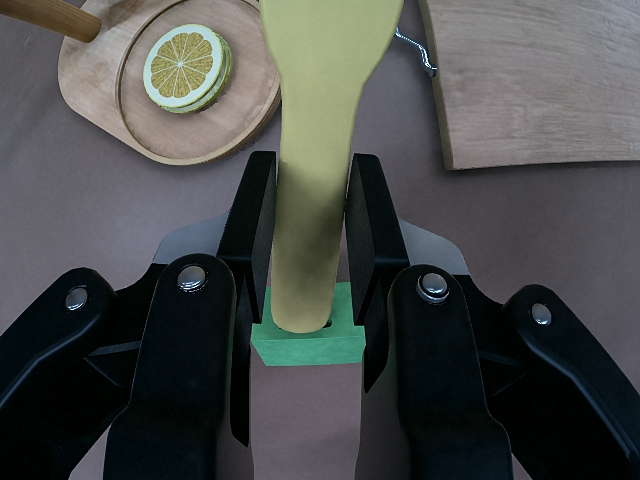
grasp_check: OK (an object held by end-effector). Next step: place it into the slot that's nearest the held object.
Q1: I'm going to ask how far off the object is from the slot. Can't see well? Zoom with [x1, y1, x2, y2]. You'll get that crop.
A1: [160, 130, 380, 350]
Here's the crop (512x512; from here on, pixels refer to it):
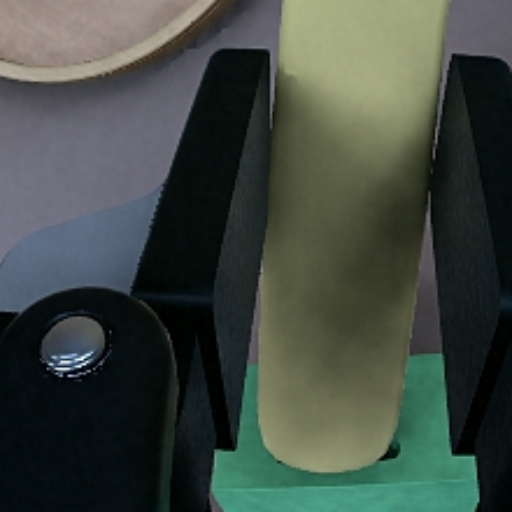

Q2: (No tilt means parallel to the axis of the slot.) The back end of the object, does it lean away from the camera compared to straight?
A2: No

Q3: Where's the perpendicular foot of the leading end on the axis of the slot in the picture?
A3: [335, 446]

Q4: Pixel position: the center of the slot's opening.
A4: [336, 452]

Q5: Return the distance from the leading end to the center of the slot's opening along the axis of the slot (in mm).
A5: 2.5 mm

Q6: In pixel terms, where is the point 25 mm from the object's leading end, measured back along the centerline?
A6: [330, 397]

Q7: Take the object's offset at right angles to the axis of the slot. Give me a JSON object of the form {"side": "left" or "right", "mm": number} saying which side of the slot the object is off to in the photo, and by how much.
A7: {"side": "left", "mm": 3.3}

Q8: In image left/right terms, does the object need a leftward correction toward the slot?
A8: No

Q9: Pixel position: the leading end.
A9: [323, 467]

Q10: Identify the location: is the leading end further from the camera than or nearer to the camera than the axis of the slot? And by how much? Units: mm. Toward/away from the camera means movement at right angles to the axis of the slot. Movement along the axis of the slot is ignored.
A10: Nearer, 3.9 mm
